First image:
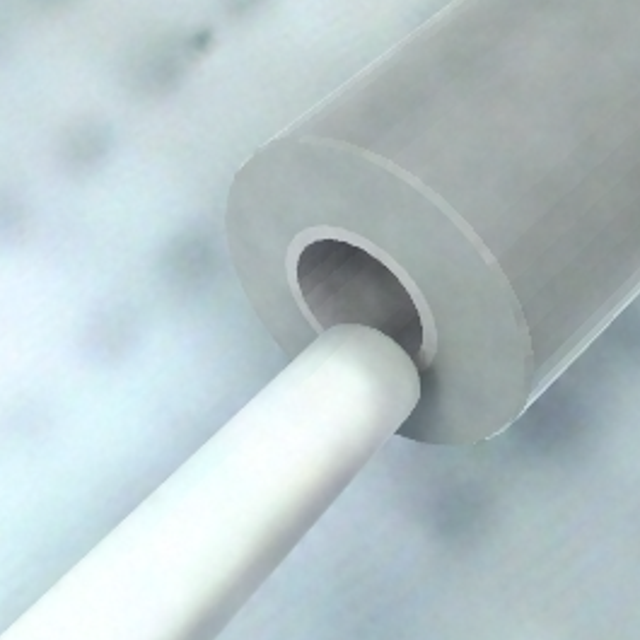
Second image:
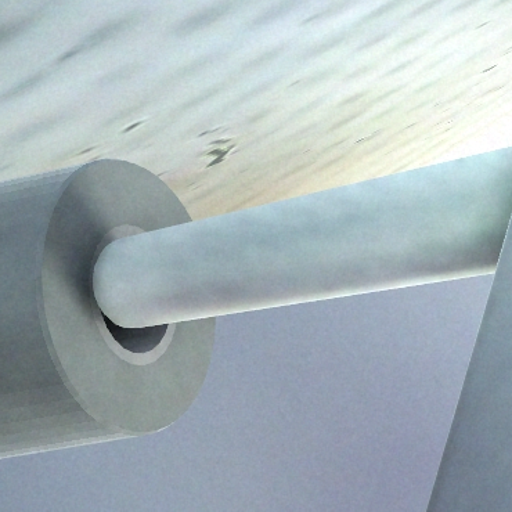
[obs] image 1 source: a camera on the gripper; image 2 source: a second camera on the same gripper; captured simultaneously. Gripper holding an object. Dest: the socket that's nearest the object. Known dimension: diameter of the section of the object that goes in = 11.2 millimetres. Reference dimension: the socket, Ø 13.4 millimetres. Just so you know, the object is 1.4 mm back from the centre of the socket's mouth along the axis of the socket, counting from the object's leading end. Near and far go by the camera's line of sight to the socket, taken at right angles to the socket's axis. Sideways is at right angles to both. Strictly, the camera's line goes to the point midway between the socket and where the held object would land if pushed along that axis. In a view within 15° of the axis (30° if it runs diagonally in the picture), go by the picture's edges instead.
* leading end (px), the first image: [377, 360]
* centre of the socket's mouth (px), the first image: [356, 304]
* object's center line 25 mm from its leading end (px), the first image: [186, 561]
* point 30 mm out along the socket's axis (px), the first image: [101, 528]
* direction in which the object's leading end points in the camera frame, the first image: [0.70, -0.64, 0.32]
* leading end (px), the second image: [117, 285]
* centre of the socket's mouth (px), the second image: [135, 294]
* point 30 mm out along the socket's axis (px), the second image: [367, 250]
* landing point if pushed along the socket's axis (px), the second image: [106, 287]
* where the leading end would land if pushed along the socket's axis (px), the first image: [388, 350]

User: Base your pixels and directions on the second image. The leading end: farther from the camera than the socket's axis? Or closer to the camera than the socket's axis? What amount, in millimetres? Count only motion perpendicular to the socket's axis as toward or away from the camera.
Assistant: closer, 4.8 mm

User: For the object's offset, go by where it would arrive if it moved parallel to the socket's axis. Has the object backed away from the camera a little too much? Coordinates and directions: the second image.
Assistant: No

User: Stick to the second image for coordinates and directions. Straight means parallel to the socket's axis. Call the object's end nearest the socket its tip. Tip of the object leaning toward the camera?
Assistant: No

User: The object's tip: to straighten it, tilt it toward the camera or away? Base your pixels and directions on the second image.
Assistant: Toward, by 3°.

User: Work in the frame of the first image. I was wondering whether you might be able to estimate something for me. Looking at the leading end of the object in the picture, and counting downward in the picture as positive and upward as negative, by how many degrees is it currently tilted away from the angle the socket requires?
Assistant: -3°

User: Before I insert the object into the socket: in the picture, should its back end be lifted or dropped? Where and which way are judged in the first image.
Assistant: Lifted
